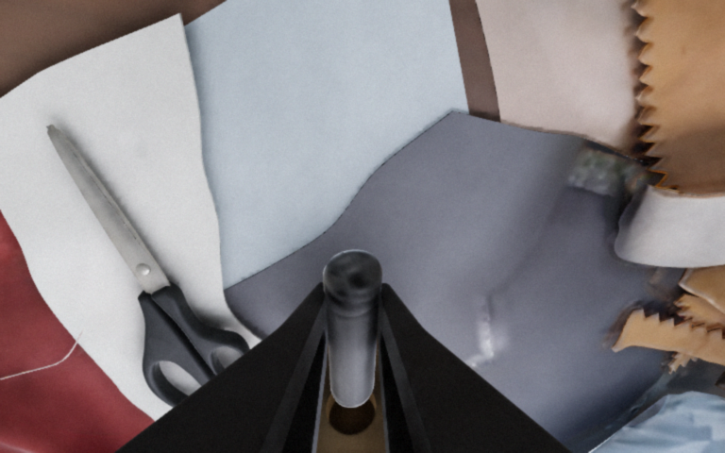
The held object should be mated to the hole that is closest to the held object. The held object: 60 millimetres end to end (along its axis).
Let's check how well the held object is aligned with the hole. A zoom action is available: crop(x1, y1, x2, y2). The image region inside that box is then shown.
crop(180, 203, 430, 453)
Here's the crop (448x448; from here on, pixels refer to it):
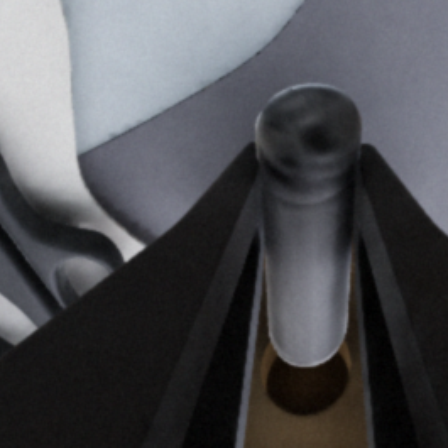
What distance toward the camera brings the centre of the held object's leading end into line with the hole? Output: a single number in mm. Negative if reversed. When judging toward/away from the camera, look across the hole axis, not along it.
4
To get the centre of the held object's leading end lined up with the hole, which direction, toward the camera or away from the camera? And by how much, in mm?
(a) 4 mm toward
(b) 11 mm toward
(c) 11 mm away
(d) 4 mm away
a
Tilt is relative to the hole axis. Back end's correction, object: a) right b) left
b
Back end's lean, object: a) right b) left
a
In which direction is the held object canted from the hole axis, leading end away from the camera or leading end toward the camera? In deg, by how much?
Toward, 16°
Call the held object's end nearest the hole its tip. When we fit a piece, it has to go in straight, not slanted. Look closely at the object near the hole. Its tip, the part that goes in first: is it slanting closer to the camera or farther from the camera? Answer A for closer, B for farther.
A
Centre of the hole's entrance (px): (306, 365)
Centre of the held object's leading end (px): (306, 338)
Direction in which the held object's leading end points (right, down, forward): [-0.01, 0.86, 0.51]
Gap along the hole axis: 5 mm
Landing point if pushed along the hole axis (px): (307, 346)
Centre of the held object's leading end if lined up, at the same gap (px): (305, 357)
